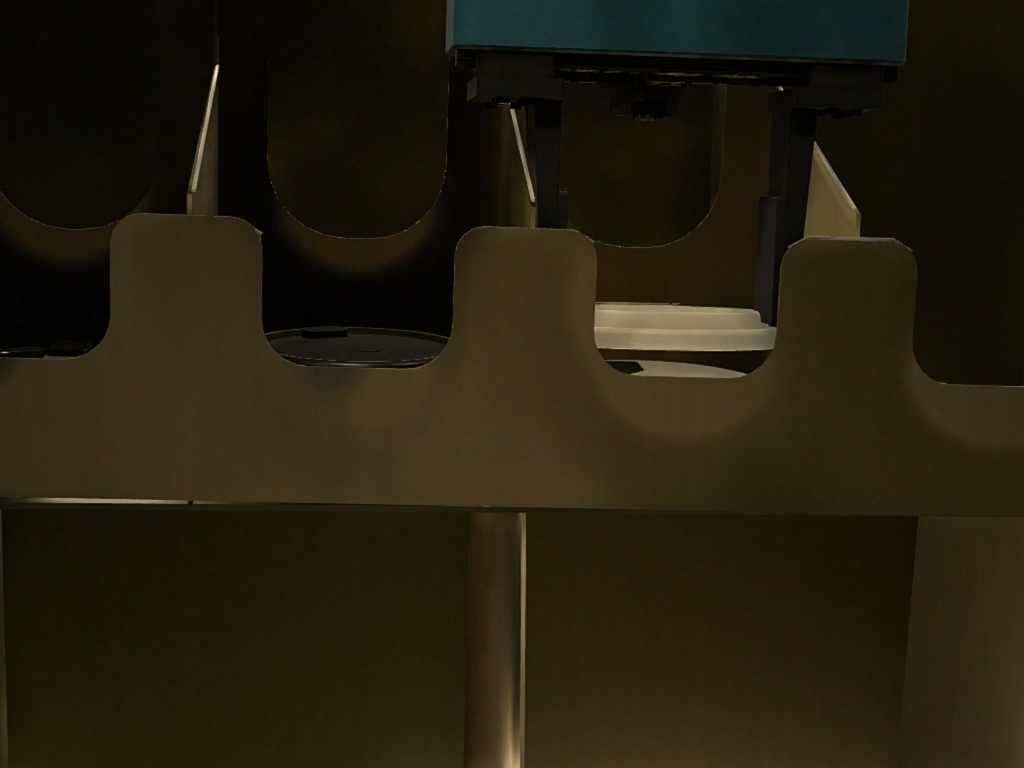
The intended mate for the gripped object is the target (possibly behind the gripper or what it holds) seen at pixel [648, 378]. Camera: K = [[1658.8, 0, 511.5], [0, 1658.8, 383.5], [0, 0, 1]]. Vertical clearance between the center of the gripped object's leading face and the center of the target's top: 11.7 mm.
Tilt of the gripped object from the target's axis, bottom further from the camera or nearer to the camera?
Nearer

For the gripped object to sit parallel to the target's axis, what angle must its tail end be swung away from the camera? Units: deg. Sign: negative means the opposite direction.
-6

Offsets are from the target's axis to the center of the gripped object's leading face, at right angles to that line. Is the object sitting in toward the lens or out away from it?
out

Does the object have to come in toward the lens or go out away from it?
in

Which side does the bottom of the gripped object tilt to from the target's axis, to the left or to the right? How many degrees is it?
Right, 1 deg
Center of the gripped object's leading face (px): x=647, y=343
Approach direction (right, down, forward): [-0.04, 0.98, 0.18]
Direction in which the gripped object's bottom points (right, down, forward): [-0.02, 1.00, 0.07]
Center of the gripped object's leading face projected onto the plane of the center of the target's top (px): x=645, y=377
